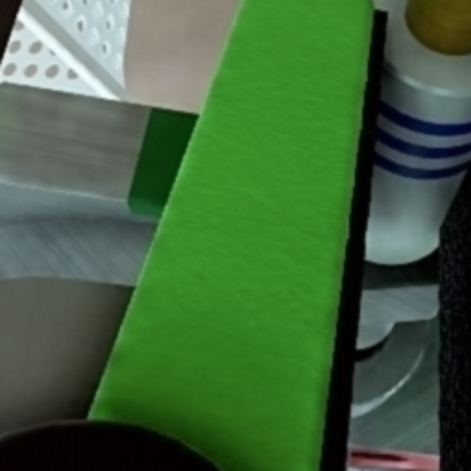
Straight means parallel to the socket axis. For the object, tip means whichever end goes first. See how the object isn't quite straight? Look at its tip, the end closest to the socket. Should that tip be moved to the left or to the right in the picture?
Right
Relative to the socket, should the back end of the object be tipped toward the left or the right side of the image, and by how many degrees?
Toward the left side, 3 degrees
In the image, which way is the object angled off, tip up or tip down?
Tip down
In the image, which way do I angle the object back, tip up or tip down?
Tip up
